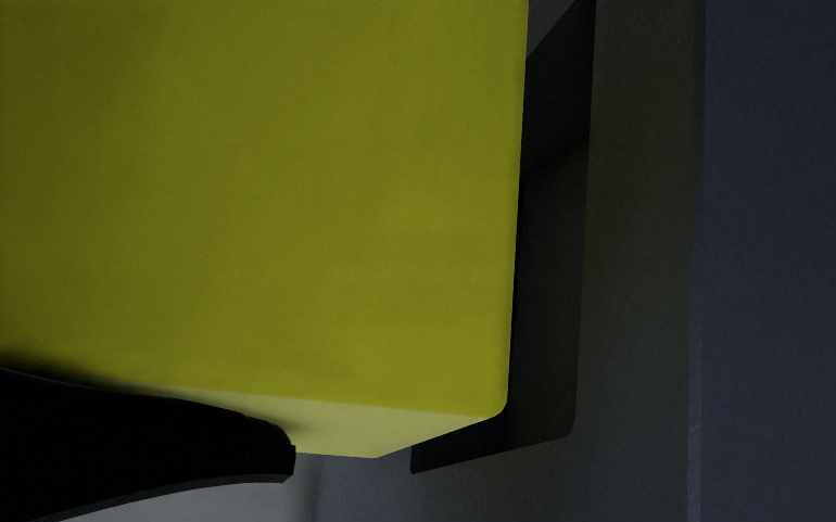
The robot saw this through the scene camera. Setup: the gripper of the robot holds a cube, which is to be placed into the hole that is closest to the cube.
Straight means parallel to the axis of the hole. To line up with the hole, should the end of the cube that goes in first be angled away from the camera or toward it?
away

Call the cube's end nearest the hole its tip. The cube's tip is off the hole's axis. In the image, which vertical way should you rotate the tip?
Down

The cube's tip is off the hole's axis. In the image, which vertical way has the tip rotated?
Up

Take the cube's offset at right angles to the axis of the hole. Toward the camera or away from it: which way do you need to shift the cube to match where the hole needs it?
Away

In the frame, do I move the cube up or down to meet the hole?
down

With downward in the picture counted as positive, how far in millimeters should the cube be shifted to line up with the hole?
+1.8 mm
